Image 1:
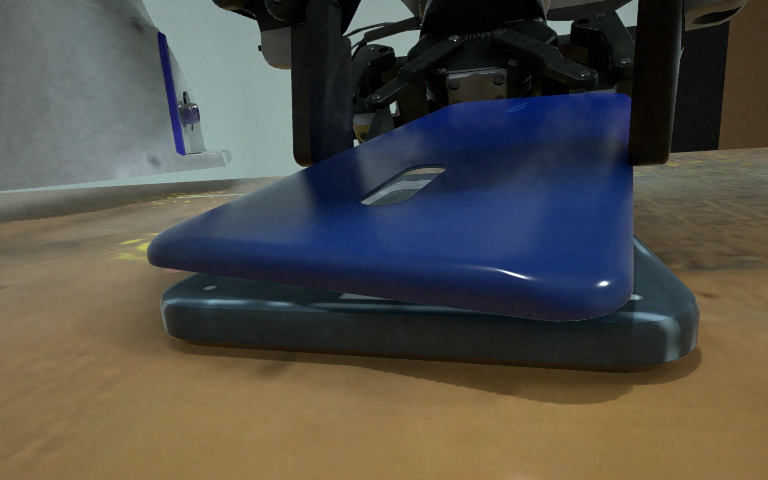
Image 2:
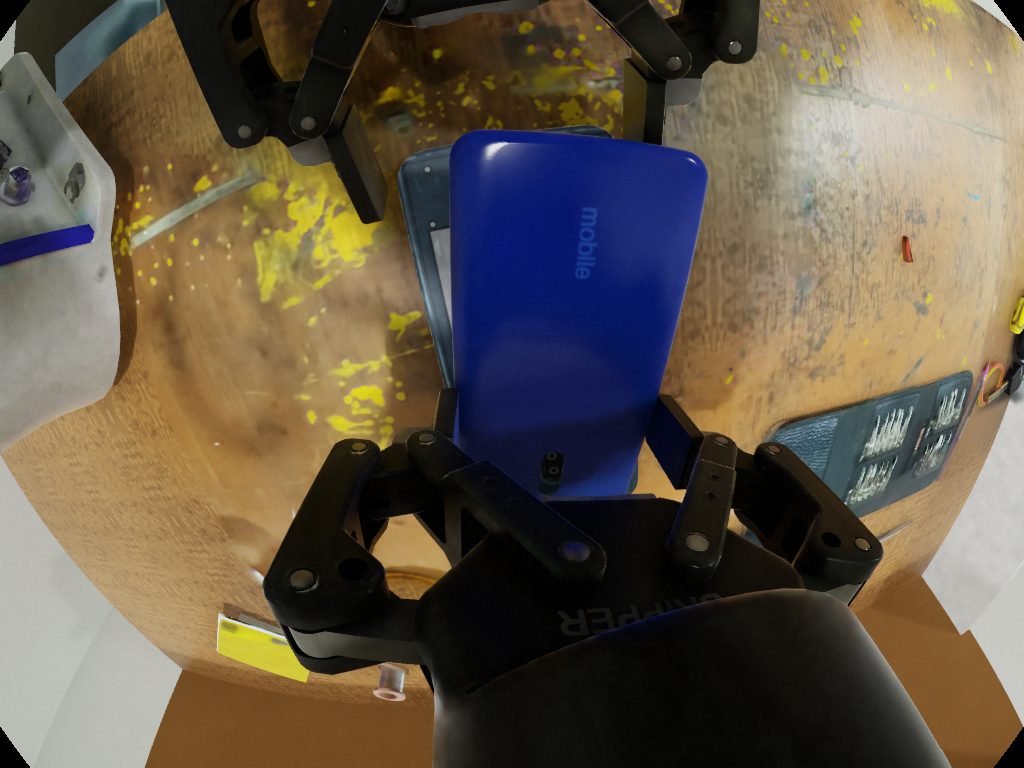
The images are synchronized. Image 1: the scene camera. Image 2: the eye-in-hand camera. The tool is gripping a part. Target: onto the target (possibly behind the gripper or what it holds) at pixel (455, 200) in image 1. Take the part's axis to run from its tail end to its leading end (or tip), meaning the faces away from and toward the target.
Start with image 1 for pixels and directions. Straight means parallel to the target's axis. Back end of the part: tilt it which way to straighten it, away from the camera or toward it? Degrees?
Away from the camera, 8°
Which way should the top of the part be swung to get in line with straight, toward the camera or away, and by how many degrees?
Away from the camera, 8°
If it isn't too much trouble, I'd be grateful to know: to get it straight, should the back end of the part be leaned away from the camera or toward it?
Away
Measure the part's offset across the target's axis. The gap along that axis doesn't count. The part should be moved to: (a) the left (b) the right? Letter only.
a
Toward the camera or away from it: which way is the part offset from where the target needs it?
Toward
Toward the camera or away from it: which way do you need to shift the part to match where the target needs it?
Away
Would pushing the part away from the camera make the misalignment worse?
No
